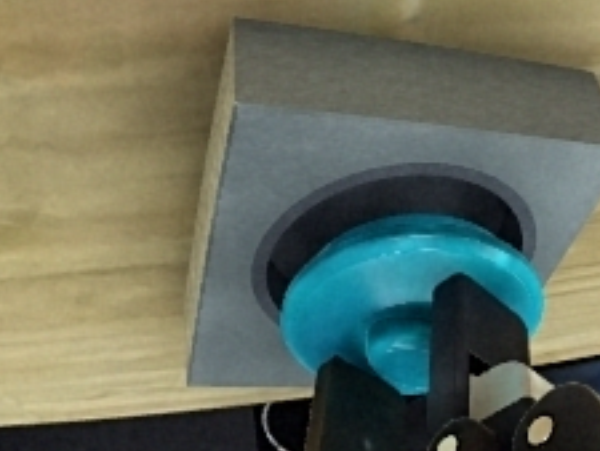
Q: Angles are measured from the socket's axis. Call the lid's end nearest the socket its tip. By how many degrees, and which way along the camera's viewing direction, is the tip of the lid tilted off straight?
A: 3° away from the camera

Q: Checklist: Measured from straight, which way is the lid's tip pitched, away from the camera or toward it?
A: The tip is pitched 3° away from the camera.

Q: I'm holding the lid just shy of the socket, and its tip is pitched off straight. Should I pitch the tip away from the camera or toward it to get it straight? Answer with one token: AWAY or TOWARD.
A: TOWARD

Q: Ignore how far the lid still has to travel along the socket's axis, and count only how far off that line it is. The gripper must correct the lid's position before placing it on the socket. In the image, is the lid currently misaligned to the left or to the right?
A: To the right

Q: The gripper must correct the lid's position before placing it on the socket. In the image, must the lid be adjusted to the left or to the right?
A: To the left

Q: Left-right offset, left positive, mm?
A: -1.8 mm

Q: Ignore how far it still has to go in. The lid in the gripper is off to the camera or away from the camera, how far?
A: Away from the camera, 3.3 mm.

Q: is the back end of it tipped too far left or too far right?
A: left

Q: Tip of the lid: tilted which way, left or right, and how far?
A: 5° to the right
